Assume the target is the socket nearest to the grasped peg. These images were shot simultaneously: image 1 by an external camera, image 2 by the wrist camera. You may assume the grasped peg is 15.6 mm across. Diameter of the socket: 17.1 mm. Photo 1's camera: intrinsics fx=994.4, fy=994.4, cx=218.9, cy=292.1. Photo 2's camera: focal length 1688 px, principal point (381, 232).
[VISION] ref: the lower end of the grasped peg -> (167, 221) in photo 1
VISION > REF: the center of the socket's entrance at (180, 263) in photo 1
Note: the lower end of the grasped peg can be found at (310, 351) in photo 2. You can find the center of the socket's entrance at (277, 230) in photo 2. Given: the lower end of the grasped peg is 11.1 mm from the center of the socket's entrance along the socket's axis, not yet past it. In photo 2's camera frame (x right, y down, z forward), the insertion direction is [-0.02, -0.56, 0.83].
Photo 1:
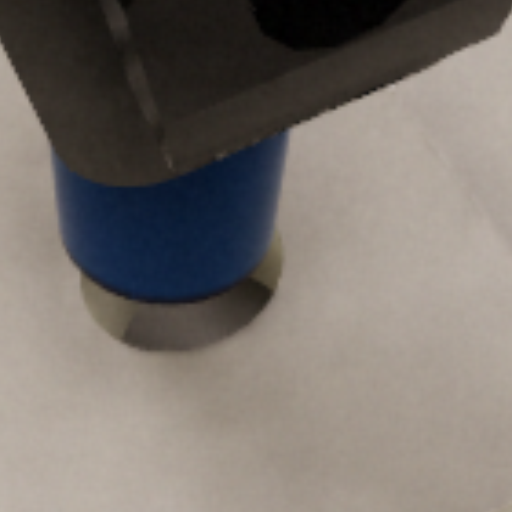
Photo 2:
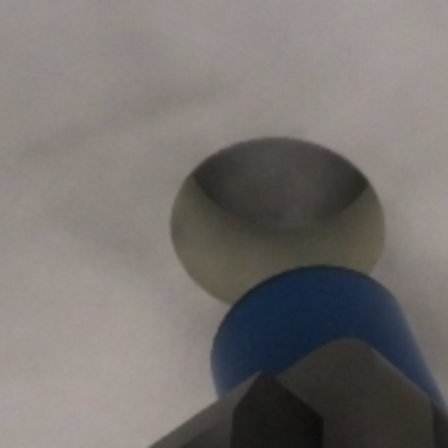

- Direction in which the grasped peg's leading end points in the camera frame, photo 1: [-0.06, 0.59, 0.80]
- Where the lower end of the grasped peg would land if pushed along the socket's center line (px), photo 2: (312, 268)
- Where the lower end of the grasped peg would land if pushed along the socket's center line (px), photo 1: (194, 306)
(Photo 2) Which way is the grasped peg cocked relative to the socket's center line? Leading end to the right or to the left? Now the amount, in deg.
11° left
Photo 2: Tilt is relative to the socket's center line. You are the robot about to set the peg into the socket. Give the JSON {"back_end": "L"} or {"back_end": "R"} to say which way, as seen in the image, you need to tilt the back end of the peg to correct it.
{"back_end": "L"}
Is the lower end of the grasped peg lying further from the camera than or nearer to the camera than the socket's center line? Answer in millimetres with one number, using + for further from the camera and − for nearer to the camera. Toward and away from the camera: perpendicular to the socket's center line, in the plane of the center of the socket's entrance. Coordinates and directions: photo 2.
3.6
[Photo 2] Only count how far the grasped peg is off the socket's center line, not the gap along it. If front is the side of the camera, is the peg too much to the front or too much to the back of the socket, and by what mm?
Too much to the back, 3.6 mm.
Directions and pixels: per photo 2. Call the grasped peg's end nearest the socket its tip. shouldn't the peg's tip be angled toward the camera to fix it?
yes
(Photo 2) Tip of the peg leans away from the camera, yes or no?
Yes
